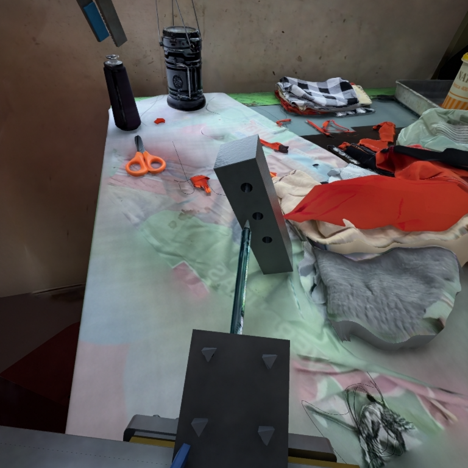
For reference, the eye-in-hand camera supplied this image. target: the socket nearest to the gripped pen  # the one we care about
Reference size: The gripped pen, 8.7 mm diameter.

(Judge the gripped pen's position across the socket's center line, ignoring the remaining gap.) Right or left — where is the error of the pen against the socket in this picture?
Left

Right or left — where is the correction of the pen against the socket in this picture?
Right

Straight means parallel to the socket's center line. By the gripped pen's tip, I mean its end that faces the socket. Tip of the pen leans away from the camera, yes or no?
No
